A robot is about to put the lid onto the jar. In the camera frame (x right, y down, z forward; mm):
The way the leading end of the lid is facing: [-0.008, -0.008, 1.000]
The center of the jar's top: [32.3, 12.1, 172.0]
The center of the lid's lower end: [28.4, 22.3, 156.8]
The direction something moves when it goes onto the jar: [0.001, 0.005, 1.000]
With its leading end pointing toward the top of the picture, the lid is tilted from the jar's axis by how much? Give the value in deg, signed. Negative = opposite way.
1
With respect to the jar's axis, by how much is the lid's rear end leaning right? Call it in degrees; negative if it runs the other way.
0
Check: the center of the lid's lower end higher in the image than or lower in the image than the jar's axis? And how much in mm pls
Lower, 10.3 mm
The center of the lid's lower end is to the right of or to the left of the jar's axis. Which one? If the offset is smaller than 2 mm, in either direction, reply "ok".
Left
